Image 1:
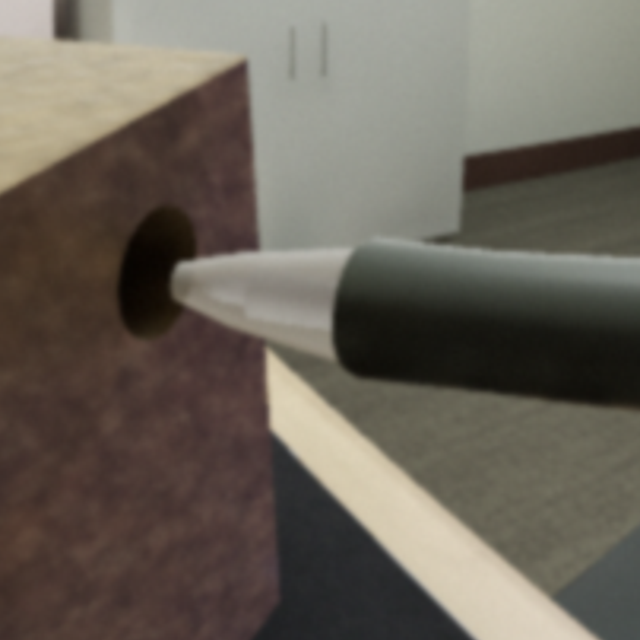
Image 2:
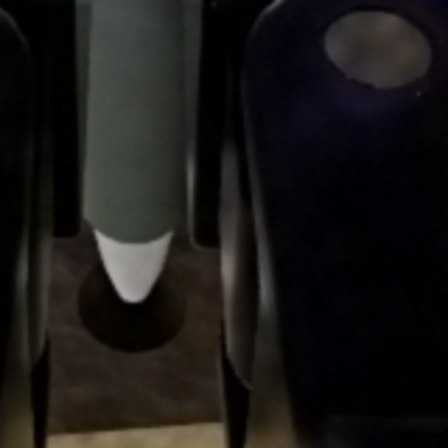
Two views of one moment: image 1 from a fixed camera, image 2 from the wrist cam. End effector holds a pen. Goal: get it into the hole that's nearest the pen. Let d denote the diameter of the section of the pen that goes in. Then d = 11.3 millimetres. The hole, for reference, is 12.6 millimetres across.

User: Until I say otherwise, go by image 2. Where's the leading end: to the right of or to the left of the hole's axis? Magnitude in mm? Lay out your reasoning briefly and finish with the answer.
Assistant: Leading end at [133, 287], hole at [132, 302]
Gap along the axis ≈ 2.4 mm
Pushed straight in, it lands at [133, 300]
Its miss has a component of 0.4 px to the right
Scale that way ≈ 8.87 px/mm
Offset = 0.4 / 8.87 = 0.0 mm
=> 0.0 mm

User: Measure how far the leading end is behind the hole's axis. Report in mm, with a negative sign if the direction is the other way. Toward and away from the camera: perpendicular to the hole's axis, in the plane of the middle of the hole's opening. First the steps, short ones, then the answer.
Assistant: Image 2: leading end at [133, 287], hole at [132, 302]
Image 1: leading end at [181, 281], hole at [159, 273]
Let g be the gap along the axis, d the offset away from image 2's camera, and s the offset to the right in image 2
s ≈ 0.0 mm
In image 2 it looks 1.6 mm out along the axis: 0.56 g + 0.83 d = 1.6
In image 1 it looks 2.1 mm out along the axis: 0.85 g + 0.24 d - 0.48 s = 2.1
Solving: g = 2.4 mm, d = 0.3 mm
=> 0.3

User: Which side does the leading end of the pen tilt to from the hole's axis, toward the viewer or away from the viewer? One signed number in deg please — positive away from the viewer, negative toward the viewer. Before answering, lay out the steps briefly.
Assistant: If it were straight, the pen would be seen about 34° from end-on
It's seen about 30° from end-on
Its tail end leans 34 - 30 = 4° toward the viewer, so its leading end points away from the viewer
=> 4
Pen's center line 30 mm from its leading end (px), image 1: [514, 324]
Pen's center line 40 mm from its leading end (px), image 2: [134, 58]
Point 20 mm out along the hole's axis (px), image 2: [133, 189]
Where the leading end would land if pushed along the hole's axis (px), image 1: [159, 276]

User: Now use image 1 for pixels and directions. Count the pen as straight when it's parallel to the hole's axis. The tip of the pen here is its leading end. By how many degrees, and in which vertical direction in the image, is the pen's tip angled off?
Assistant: 4° down
